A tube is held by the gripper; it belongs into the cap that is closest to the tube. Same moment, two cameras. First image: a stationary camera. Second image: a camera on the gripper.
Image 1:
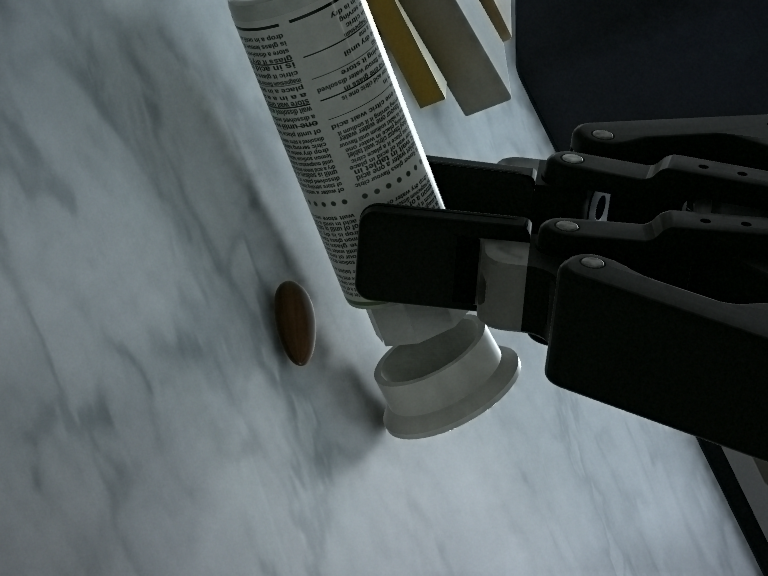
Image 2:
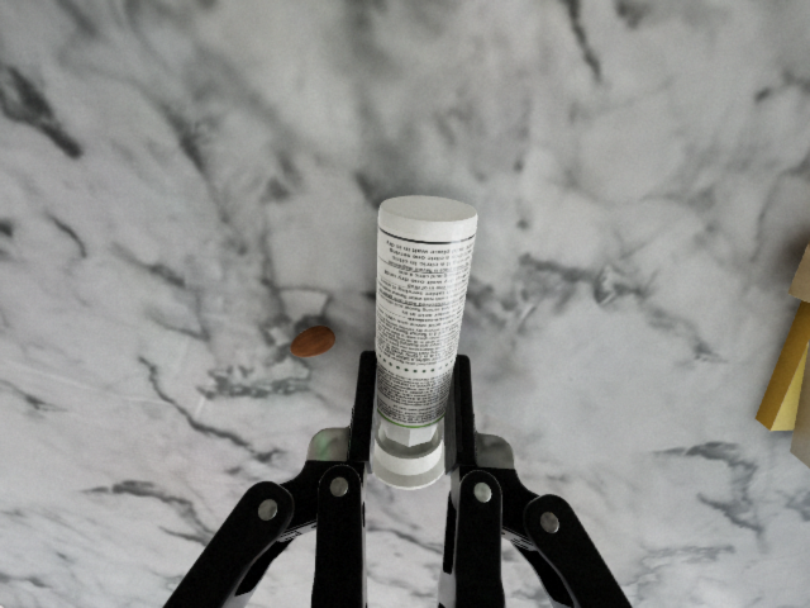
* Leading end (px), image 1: (424, 320)
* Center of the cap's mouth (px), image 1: (429, 350)
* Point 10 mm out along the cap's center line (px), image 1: (410, 314)
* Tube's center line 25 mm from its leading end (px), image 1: (386, 226)
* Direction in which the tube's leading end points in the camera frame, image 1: [0.34, 0.86, 0.37]
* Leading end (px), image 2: (409, 422)
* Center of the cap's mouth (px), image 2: (408, 432)
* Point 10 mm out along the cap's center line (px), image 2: (409, 413)
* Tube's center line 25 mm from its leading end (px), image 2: (413, 375)
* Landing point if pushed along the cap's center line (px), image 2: (408, 436)
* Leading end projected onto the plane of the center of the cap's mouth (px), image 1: (437, 346)

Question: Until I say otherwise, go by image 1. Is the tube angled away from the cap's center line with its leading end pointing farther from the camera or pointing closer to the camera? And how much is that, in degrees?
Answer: 0°

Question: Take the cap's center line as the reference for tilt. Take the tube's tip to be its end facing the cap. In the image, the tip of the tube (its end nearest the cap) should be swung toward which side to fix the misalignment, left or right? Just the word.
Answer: right

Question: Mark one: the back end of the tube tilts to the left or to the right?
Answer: right

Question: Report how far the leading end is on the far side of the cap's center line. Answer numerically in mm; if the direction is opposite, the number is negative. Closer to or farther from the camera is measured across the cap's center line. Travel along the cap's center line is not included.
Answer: 0

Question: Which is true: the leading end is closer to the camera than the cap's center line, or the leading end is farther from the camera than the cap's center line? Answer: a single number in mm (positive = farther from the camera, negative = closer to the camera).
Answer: 0
